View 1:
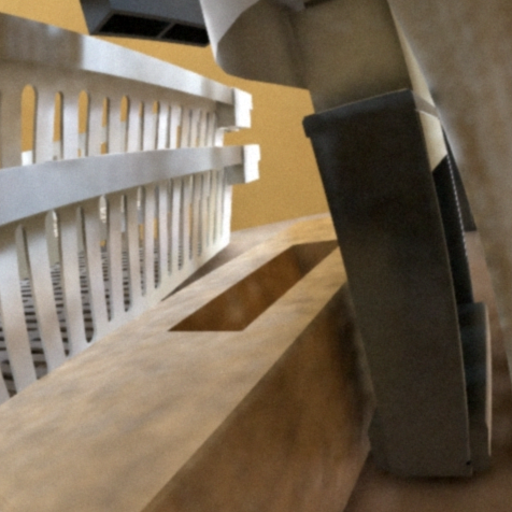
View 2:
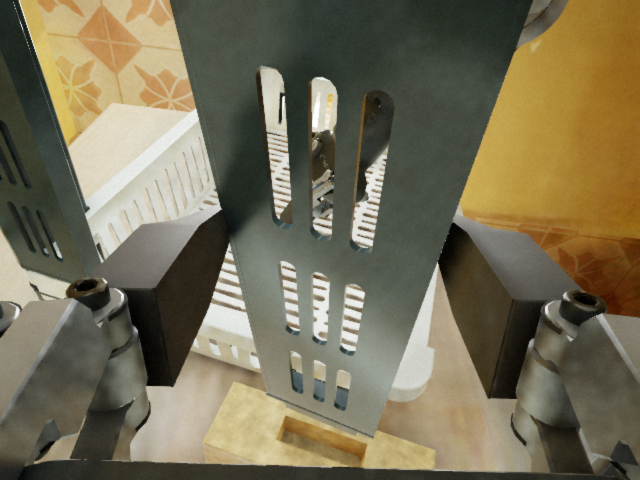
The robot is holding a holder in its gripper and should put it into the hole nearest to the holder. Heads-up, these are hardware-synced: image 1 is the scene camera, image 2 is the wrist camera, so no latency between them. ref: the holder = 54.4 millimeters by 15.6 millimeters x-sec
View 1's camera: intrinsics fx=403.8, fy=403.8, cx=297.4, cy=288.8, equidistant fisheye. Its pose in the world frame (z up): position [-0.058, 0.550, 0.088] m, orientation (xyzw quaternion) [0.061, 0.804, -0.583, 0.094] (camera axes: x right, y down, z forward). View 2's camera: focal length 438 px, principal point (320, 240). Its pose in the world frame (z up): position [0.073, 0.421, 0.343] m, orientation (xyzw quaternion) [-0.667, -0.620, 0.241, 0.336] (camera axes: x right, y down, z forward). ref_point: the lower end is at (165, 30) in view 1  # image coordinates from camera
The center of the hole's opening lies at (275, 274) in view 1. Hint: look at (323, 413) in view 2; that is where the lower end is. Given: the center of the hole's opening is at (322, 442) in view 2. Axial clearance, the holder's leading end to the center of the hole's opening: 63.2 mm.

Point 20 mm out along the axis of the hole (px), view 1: (253, 187)
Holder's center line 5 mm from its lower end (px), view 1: (159, 15)
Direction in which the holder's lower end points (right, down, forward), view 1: [0.37, 0.91, 0.18]
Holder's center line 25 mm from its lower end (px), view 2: (324, 396)
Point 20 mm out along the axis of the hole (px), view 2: (325, 427)
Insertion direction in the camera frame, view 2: [-0.09, 0.75, 0.66]
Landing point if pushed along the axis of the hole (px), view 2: (313, 463)
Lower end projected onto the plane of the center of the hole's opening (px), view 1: (227, 278)
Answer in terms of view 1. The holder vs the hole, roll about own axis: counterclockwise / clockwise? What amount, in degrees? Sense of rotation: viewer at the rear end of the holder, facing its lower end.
4° clockwise
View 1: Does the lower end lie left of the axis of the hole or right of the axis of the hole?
Left
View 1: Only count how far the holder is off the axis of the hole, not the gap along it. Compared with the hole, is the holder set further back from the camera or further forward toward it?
Further back
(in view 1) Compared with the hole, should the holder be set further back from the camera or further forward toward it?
Further forward
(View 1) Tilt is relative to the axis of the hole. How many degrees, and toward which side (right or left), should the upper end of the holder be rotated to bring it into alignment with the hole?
8° to the right
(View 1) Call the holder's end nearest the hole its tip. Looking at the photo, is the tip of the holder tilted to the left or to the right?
To the right.
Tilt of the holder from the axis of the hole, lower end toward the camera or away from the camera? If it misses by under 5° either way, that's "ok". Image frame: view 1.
Toward
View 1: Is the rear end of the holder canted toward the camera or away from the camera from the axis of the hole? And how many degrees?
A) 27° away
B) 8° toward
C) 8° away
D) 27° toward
C
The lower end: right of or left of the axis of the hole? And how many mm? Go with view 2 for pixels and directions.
3 mm left
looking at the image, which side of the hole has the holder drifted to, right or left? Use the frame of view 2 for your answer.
left
